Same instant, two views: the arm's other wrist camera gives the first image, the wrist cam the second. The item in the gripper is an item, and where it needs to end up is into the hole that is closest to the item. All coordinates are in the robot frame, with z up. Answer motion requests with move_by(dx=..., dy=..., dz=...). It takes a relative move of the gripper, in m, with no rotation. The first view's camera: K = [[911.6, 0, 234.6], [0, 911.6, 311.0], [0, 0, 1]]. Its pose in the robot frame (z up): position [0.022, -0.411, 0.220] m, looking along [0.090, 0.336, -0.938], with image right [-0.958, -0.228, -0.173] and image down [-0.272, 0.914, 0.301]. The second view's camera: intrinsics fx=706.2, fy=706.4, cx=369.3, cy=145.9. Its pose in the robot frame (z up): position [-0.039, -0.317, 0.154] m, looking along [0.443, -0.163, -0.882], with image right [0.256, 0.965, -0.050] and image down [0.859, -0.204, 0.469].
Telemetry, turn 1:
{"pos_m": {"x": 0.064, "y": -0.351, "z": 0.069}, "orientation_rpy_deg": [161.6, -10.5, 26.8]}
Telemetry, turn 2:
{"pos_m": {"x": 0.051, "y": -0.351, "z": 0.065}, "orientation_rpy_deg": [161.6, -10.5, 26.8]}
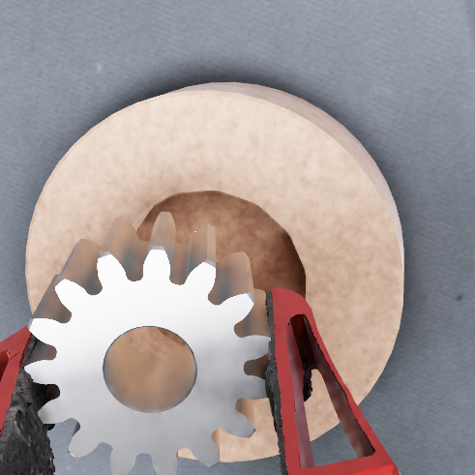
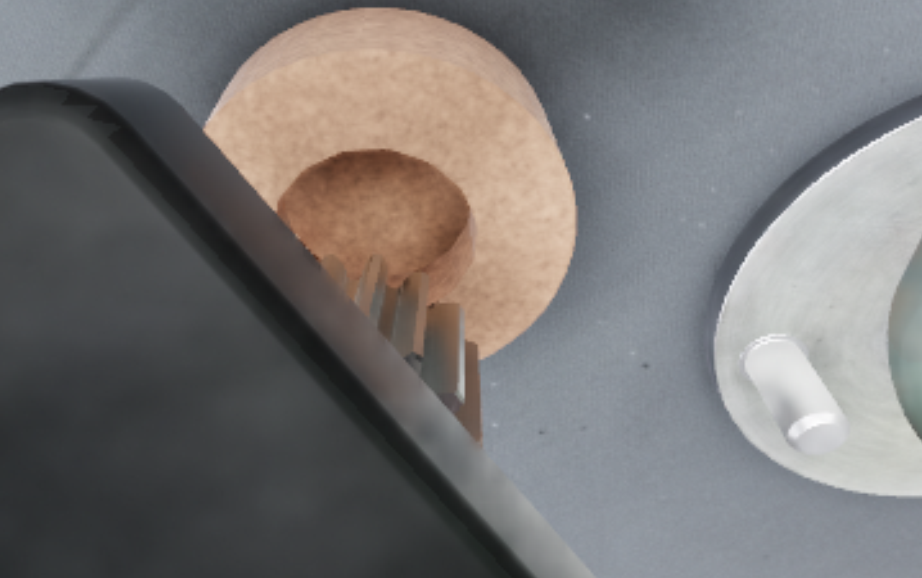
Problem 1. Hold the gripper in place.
move_by(dx=0.000, dy=0.000, dz=0.000)

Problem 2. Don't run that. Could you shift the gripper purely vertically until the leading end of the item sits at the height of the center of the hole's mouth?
move_by(dx=0.000, dy=0.000, dz=-0.031)

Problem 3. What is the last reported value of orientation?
[161.6, -10.5, 26.8]

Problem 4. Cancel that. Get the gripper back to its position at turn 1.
move_by(dx=0.013, dy=0.000, dz=0.004)
